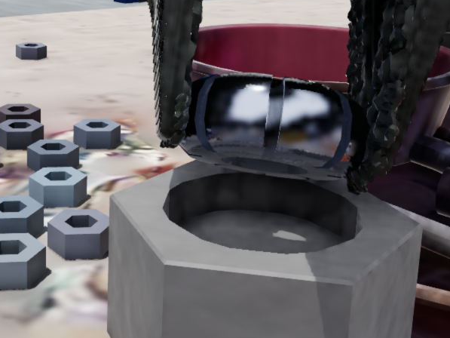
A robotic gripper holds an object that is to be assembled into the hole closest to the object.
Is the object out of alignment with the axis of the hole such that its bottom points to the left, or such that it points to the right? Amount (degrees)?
left, 3°
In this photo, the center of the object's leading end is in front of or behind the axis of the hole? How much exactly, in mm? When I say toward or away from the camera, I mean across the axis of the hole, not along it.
0 mm
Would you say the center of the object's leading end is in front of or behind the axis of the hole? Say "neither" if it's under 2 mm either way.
neither
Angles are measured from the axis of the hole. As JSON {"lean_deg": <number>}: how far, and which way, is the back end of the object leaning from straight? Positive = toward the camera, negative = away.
{"lean_deg": -27}
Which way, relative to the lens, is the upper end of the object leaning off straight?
Away from the lens
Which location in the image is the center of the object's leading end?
(264, 165)
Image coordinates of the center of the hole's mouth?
(260, 208)
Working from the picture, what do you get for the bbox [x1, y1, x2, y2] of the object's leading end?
[178, 148, 354, 182]
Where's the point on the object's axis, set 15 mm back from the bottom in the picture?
(272, 95)
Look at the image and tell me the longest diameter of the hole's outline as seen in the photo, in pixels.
201 px
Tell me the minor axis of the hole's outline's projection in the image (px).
77 px
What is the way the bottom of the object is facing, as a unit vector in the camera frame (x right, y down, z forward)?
[-0.16, 0.96, -0.25]
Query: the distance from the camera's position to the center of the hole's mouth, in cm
16.3 cm
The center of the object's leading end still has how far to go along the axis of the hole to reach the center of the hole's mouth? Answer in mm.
9 mm
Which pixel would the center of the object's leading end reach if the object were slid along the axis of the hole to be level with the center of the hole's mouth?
(261, 208)
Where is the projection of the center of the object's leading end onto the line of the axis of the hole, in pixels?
(263, 165)
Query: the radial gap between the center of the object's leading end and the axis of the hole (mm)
0 mm
